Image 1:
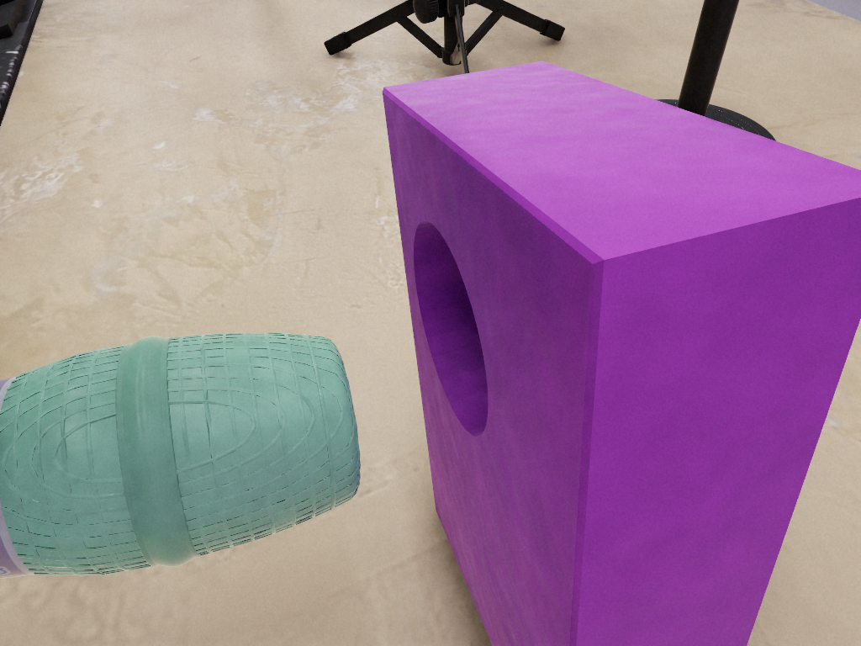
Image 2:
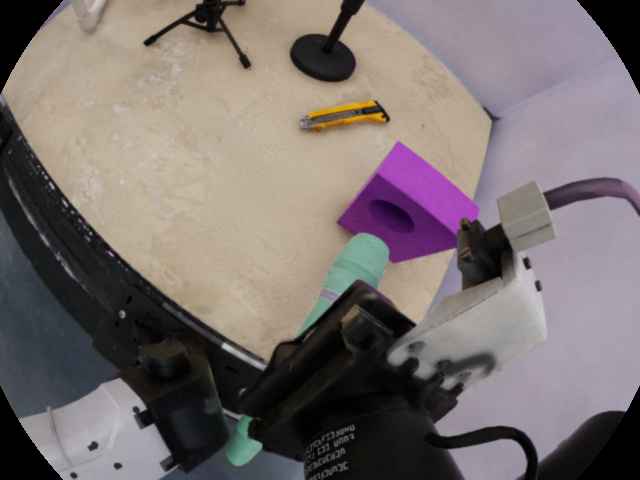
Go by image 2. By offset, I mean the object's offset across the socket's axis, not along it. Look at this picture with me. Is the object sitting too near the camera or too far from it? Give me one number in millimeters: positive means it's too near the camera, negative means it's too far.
-14.8 mm

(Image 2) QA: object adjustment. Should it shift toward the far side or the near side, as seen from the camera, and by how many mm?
Near side, 14.8 mm

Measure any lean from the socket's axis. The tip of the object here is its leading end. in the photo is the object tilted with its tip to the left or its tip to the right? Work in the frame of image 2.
left

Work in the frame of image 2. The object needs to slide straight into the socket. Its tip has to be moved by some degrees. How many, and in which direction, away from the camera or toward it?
7 degrees, toward the camera.

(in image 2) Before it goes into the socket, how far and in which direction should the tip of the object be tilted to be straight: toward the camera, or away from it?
7° toward the camera

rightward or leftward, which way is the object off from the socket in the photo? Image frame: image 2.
leftward

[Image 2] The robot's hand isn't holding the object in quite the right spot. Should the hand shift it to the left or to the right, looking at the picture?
It should shift it to the right.
